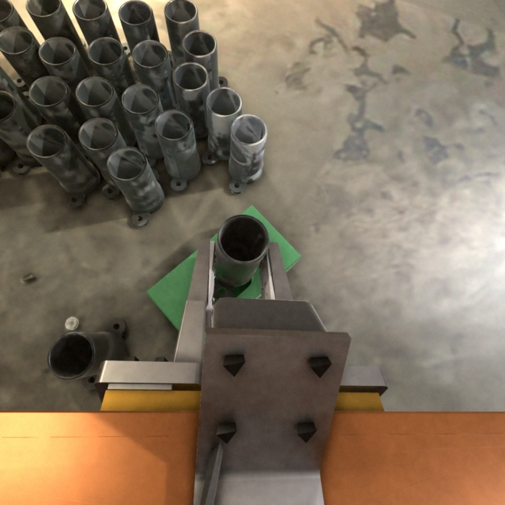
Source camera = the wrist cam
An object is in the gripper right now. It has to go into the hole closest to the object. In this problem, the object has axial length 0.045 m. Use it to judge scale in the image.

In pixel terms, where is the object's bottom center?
[233, 264]
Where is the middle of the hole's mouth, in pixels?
[230, 269]
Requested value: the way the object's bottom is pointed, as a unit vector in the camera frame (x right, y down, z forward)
[-0.15, 0.27, 0.95]
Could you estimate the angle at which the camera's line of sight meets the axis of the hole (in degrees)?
12 degrees
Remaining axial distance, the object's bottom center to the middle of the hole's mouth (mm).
Can't tell exactly when looking along the axis: roughly 3 to 22 mm. A look from the side would help.
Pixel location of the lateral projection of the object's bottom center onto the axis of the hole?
[230, 265]
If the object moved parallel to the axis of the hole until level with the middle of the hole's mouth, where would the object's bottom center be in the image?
[233, 268]
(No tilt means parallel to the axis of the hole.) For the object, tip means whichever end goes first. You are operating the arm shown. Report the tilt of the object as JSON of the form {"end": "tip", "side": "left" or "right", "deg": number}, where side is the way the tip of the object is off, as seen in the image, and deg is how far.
{"end": "tip", "side": "left", "deg": 4}
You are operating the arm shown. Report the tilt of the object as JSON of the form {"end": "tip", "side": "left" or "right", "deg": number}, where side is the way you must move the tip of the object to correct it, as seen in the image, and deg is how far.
{"end": "tip", "side": "right", "deg": 4}
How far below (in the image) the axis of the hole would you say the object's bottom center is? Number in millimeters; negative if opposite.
-0.2
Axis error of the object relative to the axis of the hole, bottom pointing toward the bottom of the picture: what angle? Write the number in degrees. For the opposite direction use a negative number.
1
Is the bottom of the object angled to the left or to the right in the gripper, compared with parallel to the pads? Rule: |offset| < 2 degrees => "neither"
neither
